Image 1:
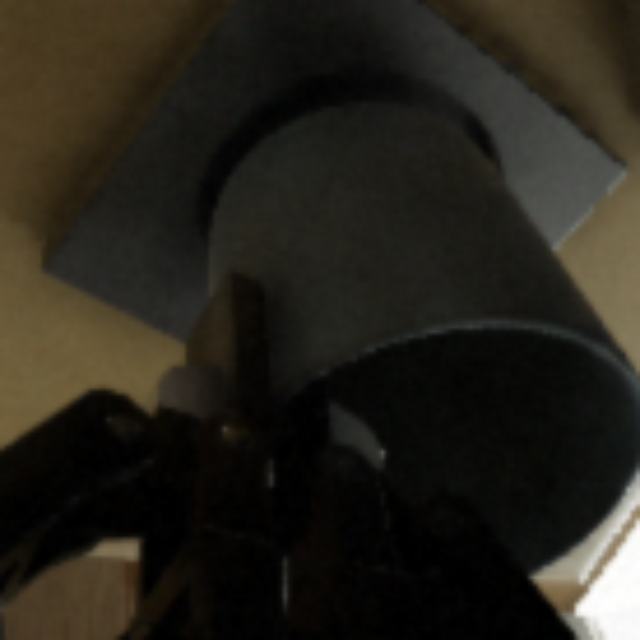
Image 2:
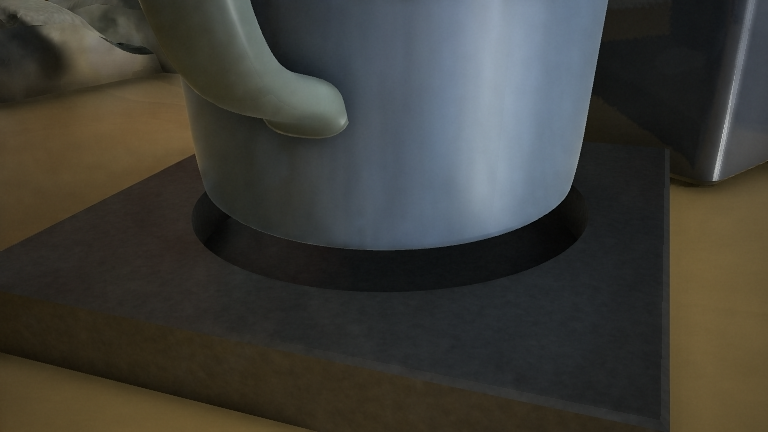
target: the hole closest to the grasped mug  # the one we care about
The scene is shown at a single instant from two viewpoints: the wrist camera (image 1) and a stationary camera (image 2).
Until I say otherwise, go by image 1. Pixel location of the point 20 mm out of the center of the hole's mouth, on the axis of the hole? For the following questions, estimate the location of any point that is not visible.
[369, 257]

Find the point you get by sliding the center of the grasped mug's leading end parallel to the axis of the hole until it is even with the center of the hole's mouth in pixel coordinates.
[352, 218]

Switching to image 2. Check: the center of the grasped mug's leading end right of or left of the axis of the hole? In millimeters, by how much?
0 mm

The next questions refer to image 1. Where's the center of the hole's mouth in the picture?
[354, 216]

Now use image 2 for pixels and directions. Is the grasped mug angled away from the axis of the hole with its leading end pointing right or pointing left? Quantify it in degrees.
0°

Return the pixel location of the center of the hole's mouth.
[389, 197]

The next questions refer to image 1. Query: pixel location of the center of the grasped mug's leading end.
[358, 233]

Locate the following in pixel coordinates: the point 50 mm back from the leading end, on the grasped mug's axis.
[399, 360]

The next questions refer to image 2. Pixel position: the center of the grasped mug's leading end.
[387, 165]

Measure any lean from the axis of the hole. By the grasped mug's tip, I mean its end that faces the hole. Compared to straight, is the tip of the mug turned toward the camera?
No

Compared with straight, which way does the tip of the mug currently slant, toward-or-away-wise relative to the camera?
Away from the camera

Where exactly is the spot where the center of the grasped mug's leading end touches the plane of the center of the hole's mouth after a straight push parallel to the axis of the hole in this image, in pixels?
[388, 198]

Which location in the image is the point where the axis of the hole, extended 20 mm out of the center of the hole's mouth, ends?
[387, 109]

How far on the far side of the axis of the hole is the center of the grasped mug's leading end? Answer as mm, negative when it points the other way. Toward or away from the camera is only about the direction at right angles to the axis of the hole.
-1

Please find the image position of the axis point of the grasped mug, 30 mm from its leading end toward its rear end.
[386, 24]
